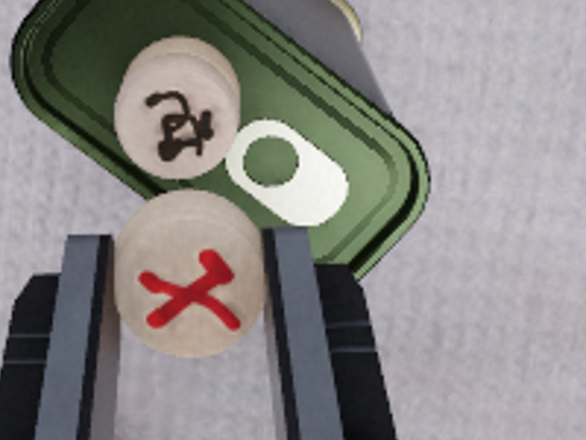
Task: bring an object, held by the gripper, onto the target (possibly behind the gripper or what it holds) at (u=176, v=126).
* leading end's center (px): (189, 255)
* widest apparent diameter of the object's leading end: 147 px
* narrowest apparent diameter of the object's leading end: 137 px
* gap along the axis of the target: 33.9 mm
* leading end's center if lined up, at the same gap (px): (172, 222)
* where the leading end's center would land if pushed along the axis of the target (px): (190, 154)
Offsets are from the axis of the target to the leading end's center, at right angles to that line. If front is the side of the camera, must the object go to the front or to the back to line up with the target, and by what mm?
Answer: To the front, 5.8 mm.
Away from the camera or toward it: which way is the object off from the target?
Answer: away
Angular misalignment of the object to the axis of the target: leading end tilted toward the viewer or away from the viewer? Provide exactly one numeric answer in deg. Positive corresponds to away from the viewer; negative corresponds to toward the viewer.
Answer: 4
